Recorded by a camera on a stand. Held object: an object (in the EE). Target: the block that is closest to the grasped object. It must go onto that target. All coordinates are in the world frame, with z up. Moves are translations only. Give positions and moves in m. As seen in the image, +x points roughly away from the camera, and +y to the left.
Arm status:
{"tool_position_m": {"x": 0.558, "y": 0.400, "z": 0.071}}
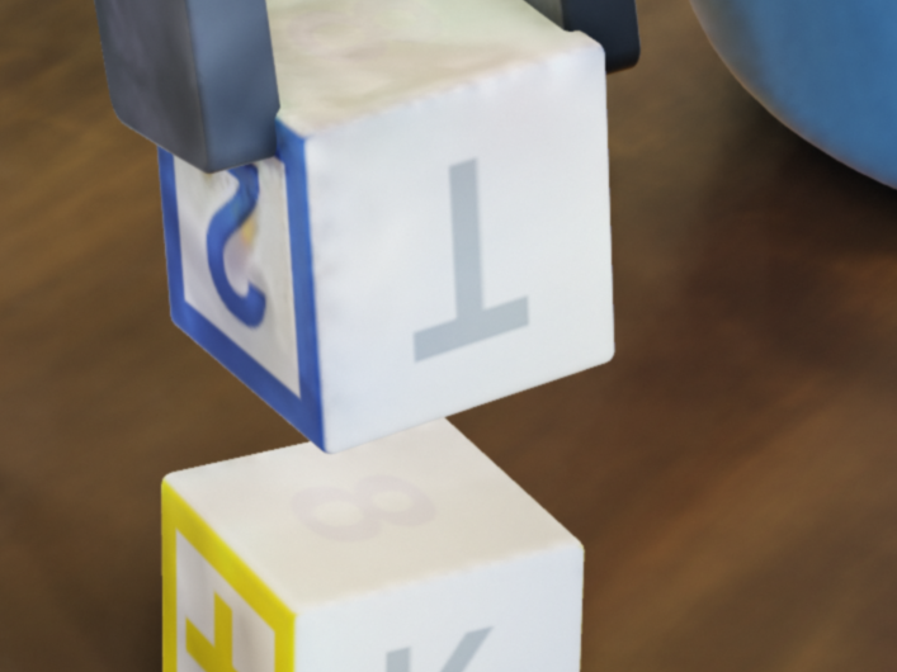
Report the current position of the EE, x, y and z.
{"x": 0.558, "y": 0.400, "z": 0.071}
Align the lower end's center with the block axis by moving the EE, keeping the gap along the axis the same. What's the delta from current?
{"x": 0.002, "y": 0.002, "z": 0.000}
